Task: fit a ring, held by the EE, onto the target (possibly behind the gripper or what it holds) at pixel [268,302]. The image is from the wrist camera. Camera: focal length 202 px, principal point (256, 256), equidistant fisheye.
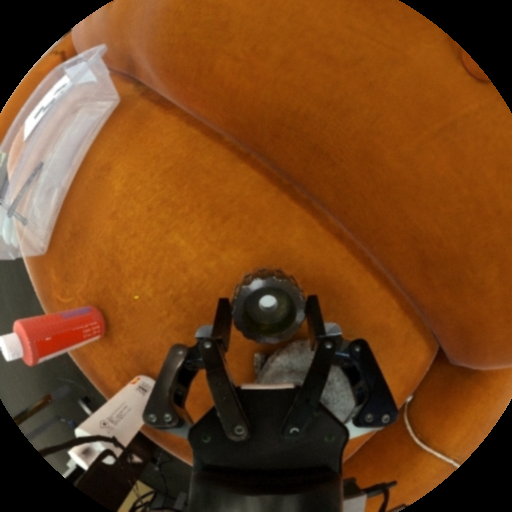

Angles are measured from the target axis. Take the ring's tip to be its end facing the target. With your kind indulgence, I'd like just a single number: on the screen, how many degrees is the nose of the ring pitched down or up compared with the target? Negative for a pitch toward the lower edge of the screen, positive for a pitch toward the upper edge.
+10°
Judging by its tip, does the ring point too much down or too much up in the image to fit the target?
up
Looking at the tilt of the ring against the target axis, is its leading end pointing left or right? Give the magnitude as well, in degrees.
Left, 1°
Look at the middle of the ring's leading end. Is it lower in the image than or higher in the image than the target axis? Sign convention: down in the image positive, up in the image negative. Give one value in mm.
-4.9
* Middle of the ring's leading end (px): (267, 298)
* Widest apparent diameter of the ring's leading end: 69 px
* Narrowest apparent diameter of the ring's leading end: 64 px
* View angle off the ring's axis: 20°
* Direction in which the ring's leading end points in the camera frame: [0.02, -0.14, 0.99]
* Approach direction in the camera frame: [0.04, 0.04, 1.00]
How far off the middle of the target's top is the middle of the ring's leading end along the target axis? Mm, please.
Can't tell exactly from nearly end-on: about 0 to 10 mm. A look from the side would help.
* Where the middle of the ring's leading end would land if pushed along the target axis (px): (267, 297)
